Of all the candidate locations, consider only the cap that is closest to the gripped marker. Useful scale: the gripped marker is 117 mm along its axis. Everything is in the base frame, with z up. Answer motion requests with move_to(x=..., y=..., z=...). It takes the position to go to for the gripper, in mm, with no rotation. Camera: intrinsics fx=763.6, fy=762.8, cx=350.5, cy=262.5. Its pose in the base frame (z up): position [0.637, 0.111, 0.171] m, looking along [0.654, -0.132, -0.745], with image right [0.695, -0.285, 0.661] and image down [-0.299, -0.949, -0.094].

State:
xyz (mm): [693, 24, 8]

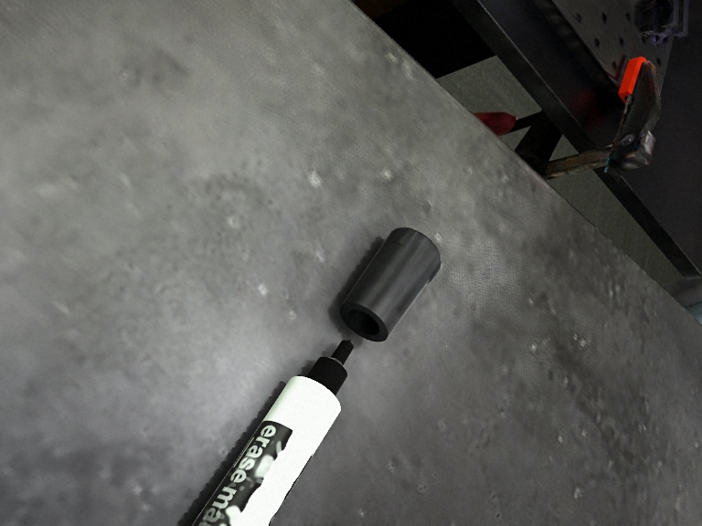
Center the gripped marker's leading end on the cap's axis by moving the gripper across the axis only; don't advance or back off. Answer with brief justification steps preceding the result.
Now at [693, 24, 8]
Move by [-1, 2, 3]
x: 693 - 1 = 692
y: 24 + 2 = 26
z: 8 + 3 = 11
Answer: move_to(x=692, y=26, z=11)
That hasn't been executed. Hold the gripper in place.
move_to(x=693, y=24, z=8)
